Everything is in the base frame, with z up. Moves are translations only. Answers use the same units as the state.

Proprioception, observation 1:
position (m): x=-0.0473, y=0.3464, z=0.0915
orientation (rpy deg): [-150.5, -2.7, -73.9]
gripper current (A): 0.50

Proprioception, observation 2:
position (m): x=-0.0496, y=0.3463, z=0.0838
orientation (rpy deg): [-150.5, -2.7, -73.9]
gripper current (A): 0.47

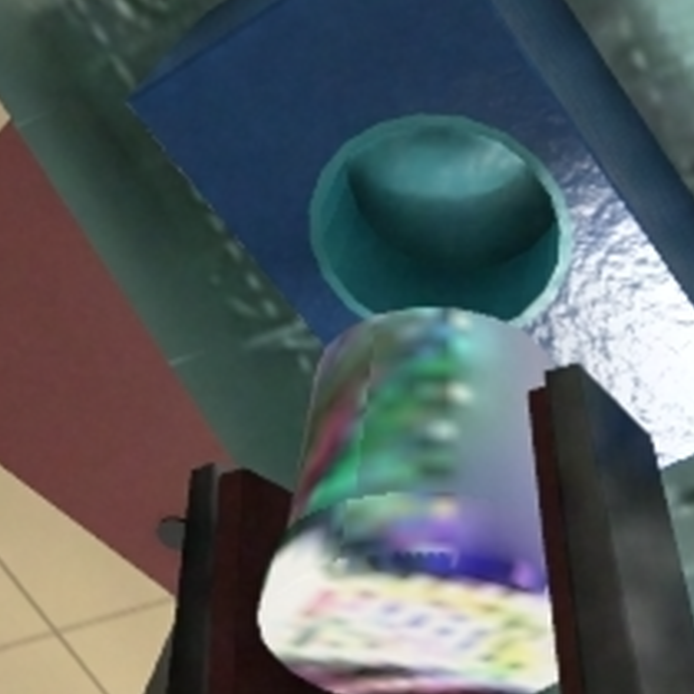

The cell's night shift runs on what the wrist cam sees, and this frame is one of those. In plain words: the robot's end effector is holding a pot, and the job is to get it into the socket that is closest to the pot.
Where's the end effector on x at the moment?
-0.0496
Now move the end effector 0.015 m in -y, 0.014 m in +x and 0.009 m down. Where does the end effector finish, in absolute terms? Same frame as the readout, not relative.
x=-0.0356, y=0.3313, z=0.0748
